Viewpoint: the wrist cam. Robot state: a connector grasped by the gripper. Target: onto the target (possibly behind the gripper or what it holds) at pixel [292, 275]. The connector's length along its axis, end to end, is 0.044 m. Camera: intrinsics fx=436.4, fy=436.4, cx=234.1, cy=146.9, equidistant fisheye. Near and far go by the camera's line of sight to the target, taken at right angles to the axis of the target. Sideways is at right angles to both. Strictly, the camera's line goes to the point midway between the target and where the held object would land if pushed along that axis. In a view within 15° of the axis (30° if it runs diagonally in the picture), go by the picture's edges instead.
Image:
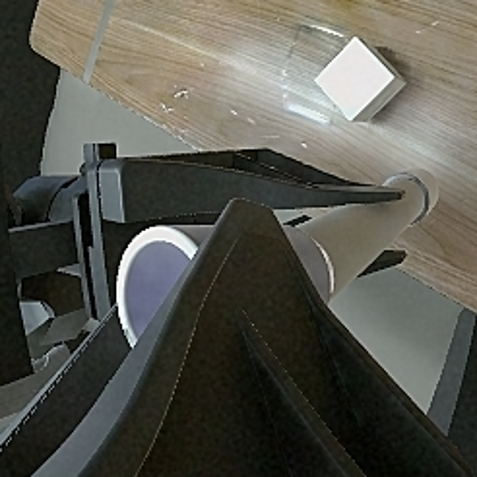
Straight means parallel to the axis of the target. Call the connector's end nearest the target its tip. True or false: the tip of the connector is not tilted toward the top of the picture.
True
